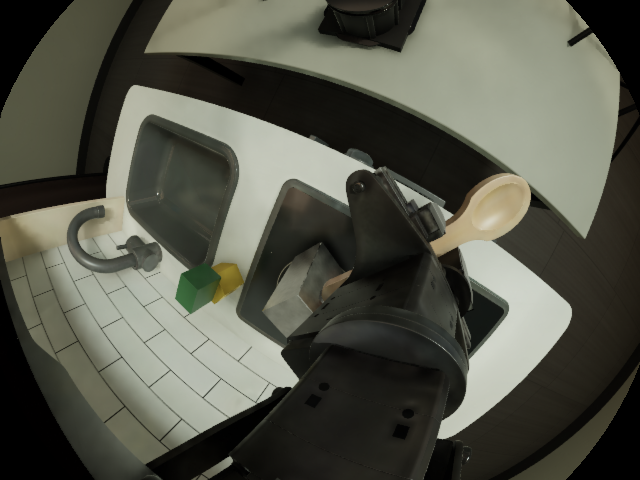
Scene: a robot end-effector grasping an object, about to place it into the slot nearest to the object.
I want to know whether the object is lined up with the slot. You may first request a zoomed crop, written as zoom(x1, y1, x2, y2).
zoom(260, 270, 360, 370)
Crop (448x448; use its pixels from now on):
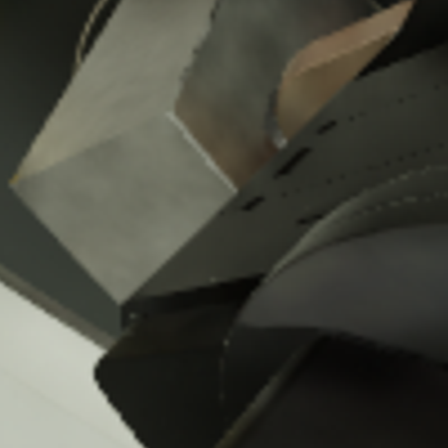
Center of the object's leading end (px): (291, 127)
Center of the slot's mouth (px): (307, 156)
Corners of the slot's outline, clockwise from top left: (273, 87), (349, 183), (341, 225), (261, 126)
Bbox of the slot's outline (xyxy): [261, 87, 349, 225]
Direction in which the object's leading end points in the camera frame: [-0.80, 0.47, 0.37]
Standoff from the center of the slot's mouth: 4.9 mm
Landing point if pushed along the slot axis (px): (265, 139)

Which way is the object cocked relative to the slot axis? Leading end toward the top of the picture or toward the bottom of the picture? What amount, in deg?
Up, 0.1 degrees

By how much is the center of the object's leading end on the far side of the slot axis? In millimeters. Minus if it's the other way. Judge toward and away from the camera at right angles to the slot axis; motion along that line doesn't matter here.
-10.8

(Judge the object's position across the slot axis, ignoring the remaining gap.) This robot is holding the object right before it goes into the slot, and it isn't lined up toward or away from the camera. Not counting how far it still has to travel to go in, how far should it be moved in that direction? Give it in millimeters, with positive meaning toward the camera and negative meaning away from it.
-10.8 mm

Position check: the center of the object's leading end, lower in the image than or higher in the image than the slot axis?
Higher

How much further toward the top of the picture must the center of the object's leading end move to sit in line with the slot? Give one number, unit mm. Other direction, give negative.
-5.2
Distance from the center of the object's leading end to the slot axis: 12.0 mm
